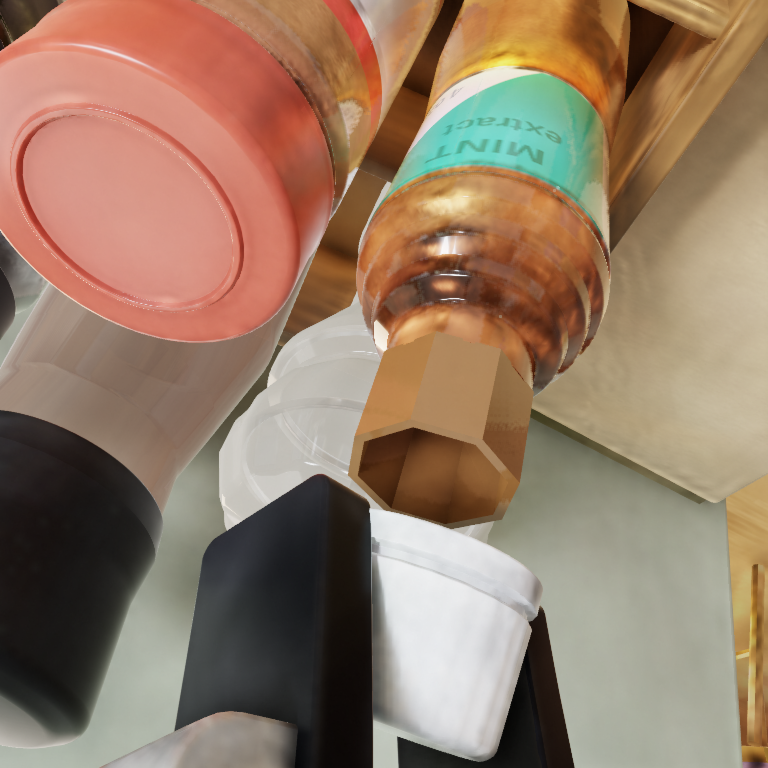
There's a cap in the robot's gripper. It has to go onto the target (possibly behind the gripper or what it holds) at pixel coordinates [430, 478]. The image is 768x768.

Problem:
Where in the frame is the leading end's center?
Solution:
[424, 554]
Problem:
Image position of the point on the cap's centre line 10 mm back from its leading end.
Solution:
[400, 634]
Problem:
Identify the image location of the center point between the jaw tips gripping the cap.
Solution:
[384, 572]
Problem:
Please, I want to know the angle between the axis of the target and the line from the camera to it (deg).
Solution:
55
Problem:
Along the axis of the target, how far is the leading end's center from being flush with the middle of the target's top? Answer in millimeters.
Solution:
12.5 mm
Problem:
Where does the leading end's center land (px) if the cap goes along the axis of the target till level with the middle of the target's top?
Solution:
[443, 474]
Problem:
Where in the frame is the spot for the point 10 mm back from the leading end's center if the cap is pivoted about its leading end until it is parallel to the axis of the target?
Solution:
[406, 629]
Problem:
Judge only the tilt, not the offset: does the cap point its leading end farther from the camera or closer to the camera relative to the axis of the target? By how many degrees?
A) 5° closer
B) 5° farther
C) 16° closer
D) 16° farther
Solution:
C
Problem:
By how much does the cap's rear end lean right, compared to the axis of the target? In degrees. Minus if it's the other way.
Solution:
-3
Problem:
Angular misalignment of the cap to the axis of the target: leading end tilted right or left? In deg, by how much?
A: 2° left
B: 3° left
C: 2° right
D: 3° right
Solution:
D
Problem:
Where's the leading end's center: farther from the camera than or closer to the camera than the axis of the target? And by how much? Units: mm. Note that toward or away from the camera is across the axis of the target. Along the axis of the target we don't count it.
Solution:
1.7 mm closer
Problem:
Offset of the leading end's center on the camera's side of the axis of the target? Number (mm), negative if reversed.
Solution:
1.7
